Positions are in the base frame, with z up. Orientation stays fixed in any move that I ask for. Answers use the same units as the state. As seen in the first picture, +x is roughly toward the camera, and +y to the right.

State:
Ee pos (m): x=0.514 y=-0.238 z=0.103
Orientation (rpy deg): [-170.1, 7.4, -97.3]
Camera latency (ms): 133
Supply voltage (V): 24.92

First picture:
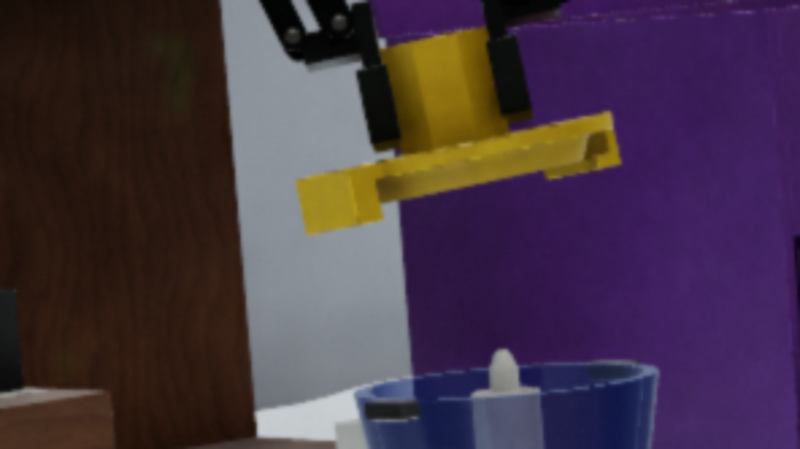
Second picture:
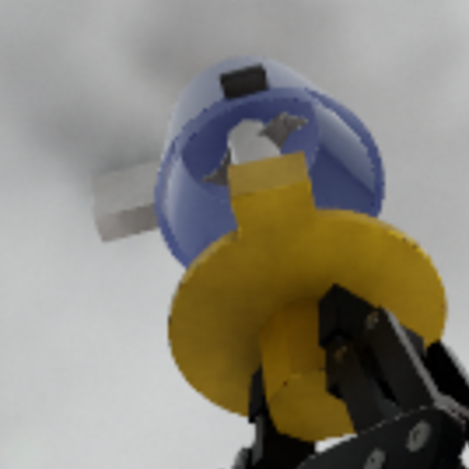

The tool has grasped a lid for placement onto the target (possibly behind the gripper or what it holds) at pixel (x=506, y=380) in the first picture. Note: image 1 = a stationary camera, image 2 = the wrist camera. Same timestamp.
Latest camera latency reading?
133 ms
